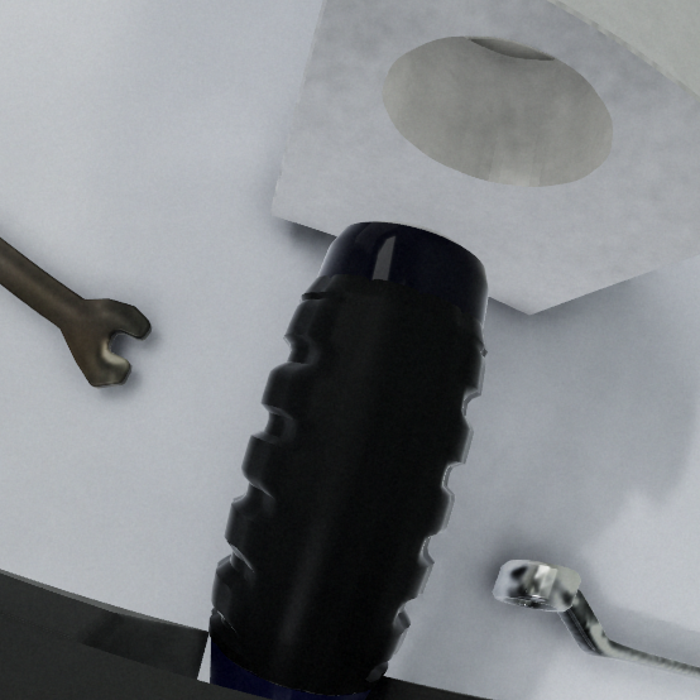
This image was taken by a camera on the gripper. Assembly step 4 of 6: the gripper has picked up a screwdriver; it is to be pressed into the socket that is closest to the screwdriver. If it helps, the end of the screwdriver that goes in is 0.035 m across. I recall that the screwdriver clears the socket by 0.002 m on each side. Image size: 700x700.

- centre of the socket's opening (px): [496, 120]
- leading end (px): [417, 240]
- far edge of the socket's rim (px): [478, 178]
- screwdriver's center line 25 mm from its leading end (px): [378, 377]
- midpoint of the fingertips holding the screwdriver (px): [280, 684]
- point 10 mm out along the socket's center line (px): [487, 164]
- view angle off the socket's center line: 50 degrees
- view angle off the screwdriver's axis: 69 degrees

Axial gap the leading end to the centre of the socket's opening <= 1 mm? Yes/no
no
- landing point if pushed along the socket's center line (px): [443, 142]
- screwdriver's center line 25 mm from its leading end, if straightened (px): [379, 375]

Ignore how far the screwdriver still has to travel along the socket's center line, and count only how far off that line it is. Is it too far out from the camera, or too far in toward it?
Too far out from the camera, 11 mm.

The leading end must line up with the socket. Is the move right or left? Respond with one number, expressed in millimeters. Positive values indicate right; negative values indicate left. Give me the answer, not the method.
+8

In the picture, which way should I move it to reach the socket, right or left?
right

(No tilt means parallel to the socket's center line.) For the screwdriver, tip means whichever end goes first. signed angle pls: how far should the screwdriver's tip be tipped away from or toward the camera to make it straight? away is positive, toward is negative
+5°
